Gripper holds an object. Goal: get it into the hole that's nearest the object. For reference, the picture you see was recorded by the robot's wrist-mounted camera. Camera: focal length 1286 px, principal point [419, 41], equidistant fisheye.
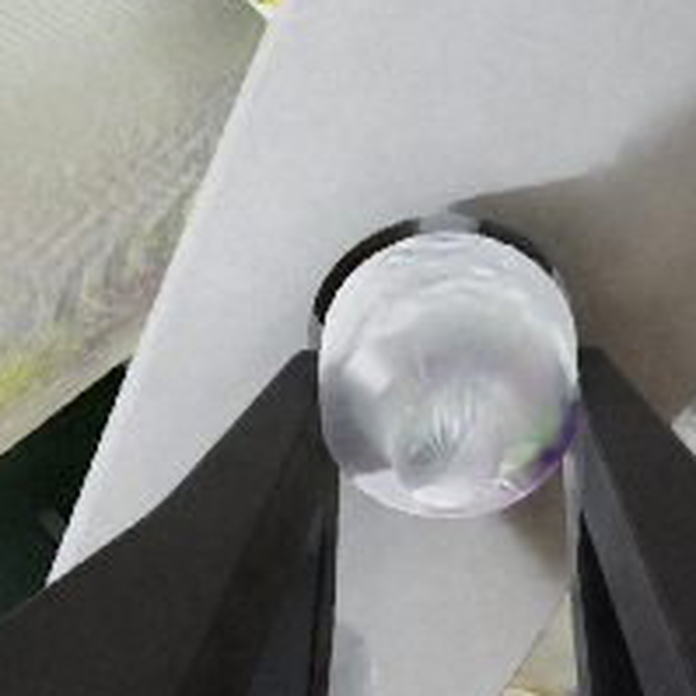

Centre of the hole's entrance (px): [441, 336]
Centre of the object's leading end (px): [449, 341]
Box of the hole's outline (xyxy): [308, 214, 572, 446]
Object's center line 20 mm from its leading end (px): [446, 463]
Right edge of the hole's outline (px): [572, 311]
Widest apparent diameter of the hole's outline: 266 px
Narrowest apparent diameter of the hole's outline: 230 px
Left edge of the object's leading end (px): [326, 356]
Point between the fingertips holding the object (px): [451, 399]
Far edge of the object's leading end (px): [468, 444]
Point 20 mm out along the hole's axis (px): [461, 450]
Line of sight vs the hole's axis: 29°
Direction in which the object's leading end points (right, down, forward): [0.03, -0.26, 0.96]
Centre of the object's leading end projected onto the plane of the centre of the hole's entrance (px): [444, 311]
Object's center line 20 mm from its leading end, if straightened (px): [472, 463]
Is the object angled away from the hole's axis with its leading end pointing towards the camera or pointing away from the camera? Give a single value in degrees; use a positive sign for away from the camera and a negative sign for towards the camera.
1
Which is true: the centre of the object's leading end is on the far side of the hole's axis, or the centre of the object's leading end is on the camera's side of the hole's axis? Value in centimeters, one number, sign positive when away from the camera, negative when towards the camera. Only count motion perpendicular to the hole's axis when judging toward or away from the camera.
-0.3
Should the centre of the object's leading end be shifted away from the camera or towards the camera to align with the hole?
Away
